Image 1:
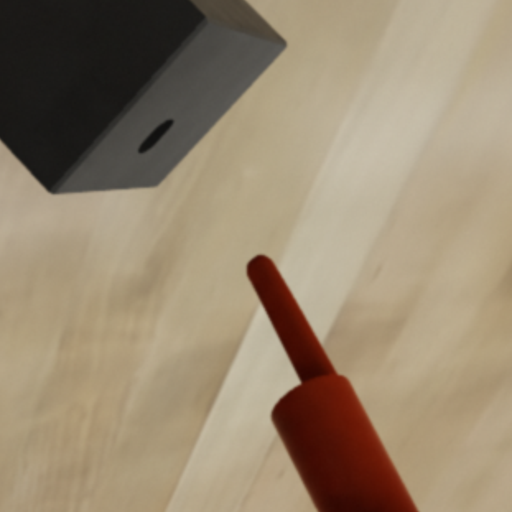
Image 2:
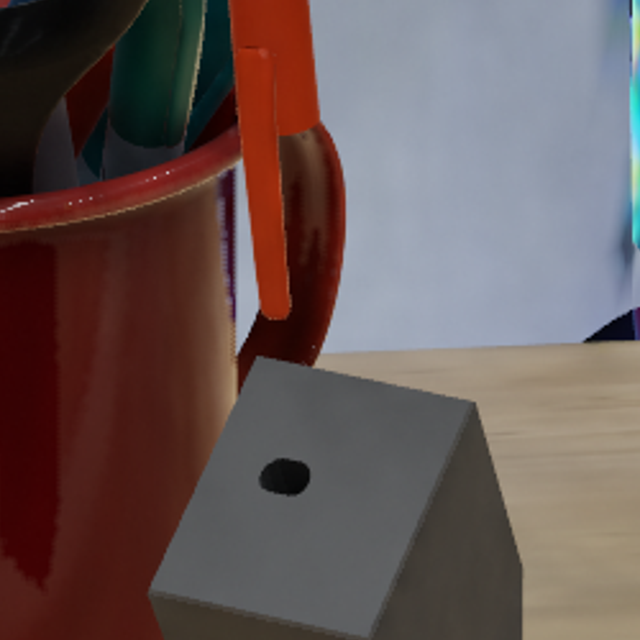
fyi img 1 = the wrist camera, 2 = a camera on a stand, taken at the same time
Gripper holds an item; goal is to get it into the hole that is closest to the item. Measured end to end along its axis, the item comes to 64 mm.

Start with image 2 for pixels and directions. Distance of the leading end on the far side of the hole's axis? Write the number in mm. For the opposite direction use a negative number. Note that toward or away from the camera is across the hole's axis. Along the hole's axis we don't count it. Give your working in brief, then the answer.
Image 2: leading end at (276, 318), hole at (285, 476)
Image 1: leading end at (255, 260), hole at (155, 136)
Let g be the gap along the axis, d the offset away from image 2's camera, and s the offset to the right in image 2
s ≈ 4.8 mm
In image 2 it looks 17.9 mm out along the axis: 0.6 g + 0.8 d = 17.9
In image 1 it looks 19.3 mm out along the axis: 0.96 g - 0.17 d - 0.2 s = 19.3
Solving: g = 22.1 mm, d = 5.8 mm
Answer: 5.8
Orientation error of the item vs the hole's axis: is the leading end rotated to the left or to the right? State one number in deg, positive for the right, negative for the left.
-12
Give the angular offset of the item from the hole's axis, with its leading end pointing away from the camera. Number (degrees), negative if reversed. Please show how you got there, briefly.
If it were straight, the item would be seen about 38° from end-on
It's seen about 66° from end-on
Its rear end leans 66 - 38 = 28° further from the camera, so its leading end points nearer to the camera
Answer: -28
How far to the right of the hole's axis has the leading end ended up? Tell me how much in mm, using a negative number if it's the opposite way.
4.8
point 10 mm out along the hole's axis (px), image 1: (206, 190)
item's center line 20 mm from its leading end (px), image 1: (324, 390)
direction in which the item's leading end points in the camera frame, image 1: [-0.38, -0.72, 0.58]
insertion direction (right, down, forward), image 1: [-0.68, -0.72, 0.17]
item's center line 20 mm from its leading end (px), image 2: (262, 161)
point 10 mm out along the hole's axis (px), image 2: (269, 428)
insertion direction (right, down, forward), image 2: [0.14, 0.56, 0.82]
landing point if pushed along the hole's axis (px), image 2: (311, 427)
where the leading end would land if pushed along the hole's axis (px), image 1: (135, 133)
